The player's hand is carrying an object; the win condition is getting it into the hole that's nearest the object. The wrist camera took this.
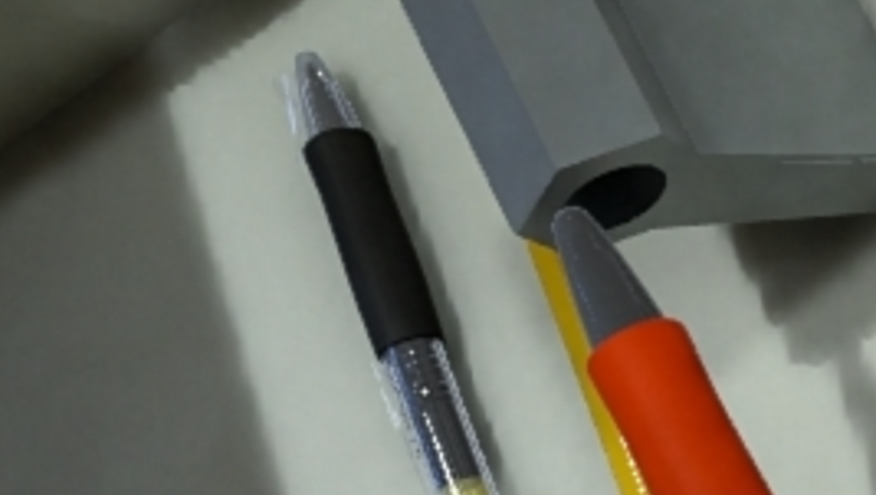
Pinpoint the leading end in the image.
(568, 216)
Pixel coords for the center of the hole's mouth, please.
(614, 199)
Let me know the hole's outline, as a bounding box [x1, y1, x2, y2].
[561, 164, 667, 232]
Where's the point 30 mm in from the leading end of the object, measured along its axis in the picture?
(686, 448)
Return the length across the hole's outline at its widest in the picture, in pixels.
114 px
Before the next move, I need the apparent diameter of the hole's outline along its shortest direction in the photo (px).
55 px
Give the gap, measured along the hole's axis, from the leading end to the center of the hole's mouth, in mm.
0.8 mm
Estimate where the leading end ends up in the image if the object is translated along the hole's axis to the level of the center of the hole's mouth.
(565, 210)
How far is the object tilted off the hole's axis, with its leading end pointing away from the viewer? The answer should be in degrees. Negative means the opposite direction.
1
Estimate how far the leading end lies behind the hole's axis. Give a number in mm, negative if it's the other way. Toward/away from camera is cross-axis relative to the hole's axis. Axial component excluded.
-2.5
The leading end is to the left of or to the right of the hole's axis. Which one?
left
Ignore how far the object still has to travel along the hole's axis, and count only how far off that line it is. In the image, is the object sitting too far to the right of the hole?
No
